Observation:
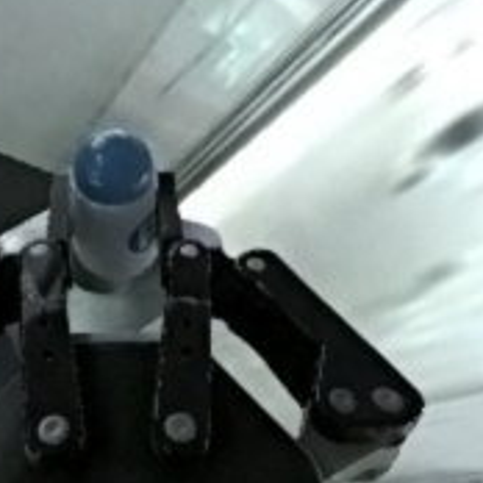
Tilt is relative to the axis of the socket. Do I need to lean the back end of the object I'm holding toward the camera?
No.

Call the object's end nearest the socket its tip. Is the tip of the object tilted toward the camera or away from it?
away

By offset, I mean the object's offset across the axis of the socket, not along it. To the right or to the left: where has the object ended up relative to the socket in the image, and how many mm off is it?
To the right, 4.9 mm

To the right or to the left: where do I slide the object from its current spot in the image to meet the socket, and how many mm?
To the left, 4.9 mm

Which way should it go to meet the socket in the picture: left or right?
Left
